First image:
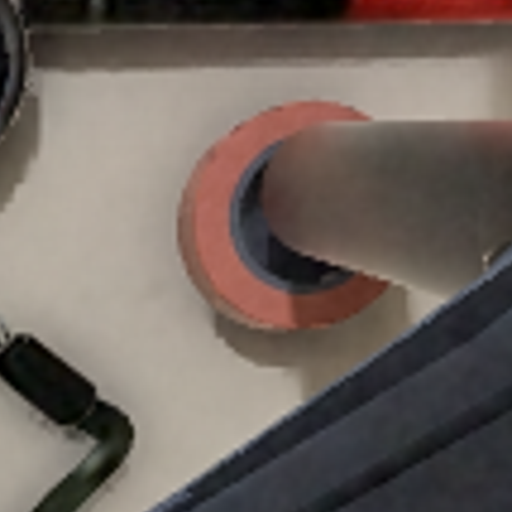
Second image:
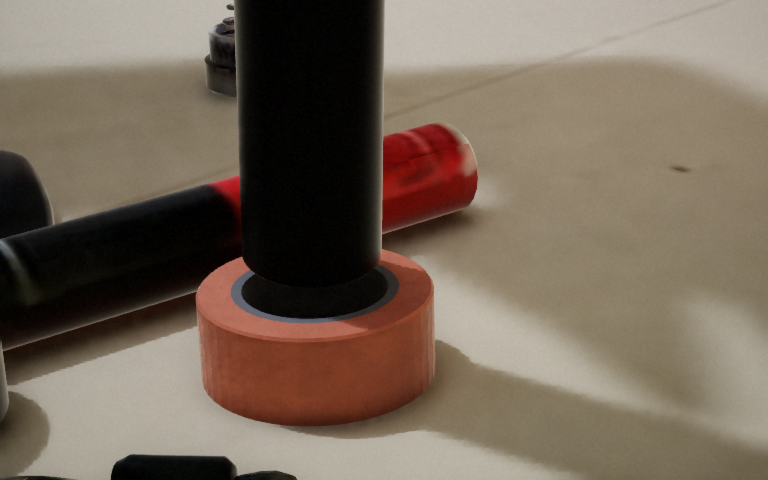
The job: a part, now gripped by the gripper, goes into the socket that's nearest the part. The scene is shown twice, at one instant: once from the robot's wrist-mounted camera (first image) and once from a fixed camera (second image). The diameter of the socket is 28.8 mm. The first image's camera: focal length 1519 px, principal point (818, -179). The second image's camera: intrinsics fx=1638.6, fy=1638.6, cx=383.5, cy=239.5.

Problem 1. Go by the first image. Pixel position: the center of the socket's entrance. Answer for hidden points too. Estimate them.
(310, 212)
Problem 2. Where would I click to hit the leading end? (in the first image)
(328, 188)
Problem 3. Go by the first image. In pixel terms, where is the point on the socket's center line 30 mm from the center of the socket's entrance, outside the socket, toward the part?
(349, 202)
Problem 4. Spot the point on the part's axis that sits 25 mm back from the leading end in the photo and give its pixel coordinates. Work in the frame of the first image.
(358, 192)
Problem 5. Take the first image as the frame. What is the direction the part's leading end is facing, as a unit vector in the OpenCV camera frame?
[-0.51, 0.17, 0.85]
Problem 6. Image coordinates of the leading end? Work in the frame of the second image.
(312, 254)
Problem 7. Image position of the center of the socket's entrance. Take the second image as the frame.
(314, 287)
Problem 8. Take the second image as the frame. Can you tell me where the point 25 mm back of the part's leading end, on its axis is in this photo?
(310, 139)
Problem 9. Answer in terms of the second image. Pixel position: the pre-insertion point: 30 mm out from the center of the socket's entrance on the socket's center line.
(307, 142)
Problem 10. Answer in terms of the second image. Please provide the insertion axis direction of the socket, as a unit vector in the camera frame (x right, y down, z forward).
[0.03, 0.92, 0.38]
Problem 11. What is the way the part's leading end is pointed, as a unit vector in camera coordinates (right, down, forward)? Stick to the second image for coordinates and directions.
[-0.01, 0.88, 0.48]
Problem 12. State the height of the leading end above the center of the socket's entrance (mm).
4.9
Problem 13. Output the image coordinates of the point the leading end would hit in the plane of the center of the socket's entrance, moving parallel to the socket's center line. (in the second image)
(313, 277)
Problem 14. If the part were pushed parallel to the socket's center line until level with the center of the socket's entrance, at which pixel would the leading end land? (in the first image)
(322, 190)
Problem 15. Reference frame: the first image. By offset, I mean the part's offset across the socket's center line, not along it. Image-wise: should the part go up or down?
Down
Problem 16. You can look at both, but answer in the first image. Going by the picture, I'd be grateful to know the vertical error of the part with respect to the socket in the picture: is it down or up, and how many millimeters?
Up, 4.7 mm
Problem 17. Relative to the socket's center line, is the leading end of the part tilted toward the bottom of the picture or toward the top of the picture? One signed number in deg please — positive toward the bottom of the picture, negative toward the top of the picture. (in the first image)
-6
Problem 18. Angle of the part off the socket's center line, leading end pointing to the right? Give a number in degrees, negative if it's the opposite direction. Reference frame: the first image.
1
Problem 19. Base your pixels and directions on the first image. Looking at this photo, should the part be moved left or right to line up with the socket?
It should be moved left.
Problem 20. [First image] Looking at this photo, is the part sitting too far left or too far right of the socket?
It's sitting too far right.
